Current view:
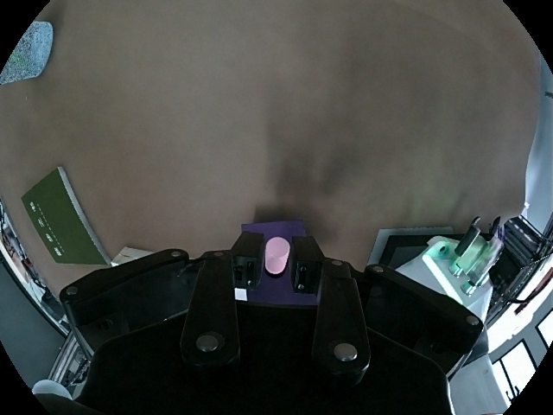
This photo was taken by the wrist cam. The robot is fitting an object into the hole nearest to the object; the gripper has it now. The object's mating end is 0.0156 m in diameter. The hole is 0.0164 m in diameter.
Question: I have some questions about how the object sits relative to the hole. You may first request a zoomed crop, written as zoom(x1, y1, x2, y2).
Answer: zoom(220, 210, 320, 310)
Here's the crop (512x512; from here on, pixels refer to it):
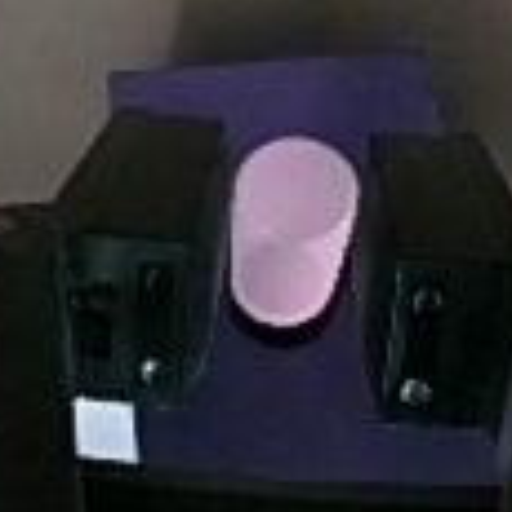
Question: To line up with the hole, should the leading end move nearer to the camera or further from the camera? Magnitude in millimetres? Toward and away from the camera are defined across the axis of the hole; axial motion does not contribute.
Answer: nearer, 2.4 mm
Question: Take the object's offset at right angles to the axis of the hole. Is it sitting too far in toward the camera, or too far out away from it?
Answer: Too far out away from it
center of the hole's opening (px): (282, 298)
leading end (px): (282, 277)
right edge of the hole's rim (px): (336, 306)
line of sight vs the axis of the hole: 20°
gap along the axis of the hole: 2.3 mm
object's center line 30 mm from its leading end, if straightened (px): (296, 194)
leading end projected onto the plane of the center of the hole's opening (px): (281, 282)
